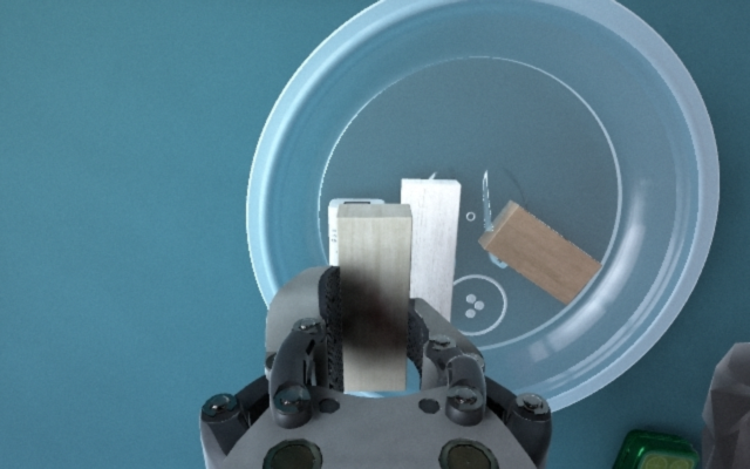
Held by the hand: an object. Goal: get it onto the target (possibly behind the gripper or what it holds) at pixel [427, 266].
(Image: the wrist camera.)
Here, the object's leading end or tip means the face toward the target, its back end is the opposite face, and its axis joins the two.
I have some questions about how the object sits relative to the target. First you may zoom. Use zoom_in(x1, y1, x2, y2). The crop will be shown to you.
zoom_in(150, 0, 550, 400)
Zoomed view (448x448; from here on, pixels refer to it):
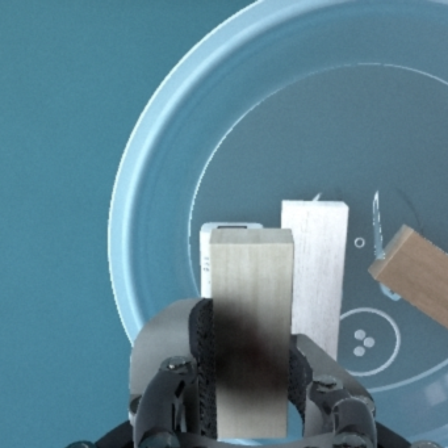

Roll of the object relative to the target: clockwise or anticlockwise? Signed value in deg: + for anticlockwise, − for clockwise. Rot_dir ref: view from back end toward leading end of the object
+1.5

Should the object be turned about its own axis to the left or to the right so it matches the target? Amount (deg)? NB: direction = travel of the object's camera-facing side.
right, 1.5 degrees

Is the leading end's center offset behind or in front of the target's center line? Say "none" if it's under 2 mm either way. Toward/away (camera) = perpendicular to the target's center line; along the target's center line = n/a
in front

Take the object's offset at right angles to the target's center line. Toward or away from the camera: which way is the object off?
Toward the camera

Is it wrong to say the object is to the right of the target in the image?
Yes

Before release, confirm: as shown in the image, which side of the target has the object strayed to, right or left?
Left

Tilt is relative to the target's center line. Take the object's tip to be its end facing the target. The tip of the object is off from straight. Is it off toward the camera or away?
toward

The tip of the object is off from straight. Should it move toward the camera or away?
away
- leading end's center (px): (251, 330)
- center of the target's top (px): (311, 298)
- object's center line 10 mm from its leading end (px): (251, 344)
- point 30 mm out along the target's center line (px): (319, 324)
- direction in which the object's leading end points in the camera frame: [-0.01, -0.44, 0.90]
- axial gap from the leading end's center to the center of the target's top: 37.9 mm
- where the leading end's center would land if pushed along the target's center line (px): (251, 296)
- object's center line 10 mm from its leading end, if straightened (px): (251, 341)
